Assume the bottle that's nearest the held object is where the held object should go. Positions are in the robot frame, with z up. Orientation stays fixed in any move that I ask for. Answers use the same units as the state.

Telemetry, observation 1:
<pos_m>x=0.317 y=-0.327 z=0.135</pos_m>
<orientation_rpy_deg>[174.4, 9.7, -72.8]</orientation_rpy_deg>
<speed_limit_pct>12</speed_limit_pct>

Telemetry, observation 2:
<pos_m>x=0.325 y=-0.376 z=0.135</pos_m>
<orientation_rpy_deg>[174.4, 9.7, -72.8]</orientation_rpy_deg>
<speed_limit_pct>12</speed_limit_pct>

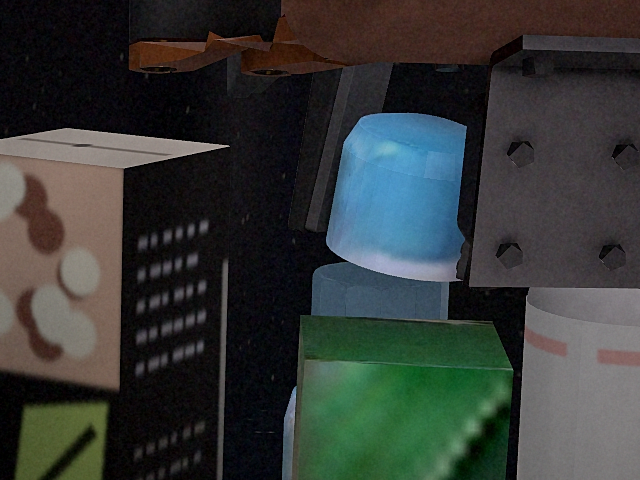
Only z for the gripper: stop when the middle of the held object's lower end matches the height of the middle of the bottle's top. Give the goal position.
x=0.325 y=-0.376 z=0.129

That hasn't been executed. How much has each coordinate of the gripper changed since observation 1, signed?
x=0.008 y=-0.049 z=0.000
